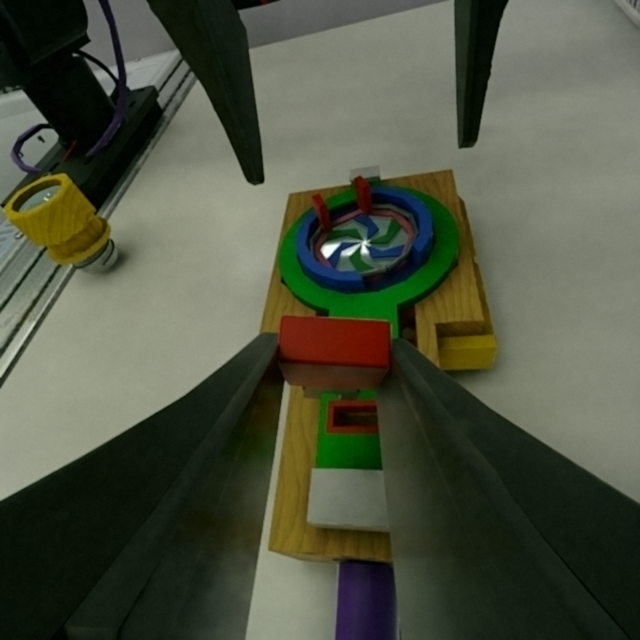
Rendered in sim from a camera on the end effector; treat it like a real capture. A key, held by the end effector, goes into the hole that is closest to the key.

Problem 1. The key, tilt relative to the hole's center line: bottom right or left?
left
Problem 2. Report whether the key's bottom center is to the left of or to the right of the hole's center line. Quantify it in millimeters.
left, 6 mm
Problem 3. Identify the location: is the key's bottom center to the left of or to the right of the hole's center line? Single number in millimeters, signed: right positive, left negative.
-6
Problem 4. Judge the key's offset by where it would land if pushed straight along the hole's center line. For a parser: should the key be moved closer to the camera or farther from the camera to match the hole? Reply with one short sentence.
It should be moved closer to the camera.
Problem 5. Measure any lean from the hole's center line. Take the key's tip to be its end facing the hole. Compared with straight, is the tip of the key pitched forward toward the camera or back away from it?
The tip is pitched back away from the camera.
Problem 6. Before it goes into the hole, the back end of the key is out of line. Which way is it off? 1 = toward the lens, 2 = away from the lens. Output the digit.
1
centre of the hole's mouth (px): (360, 416)
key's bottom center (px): (330, 394)
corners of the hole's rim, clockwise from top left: (335, 407), (386, 406), (386, 425), (334, 425)
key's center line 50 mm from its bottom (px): (334, 343)
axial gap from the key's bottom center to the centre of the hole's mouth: 12 mm
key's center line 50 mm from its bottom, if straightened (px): (283, 294)
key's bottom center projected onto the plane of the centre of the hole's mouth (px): (337, 409)
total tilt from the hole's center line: 19 degrees
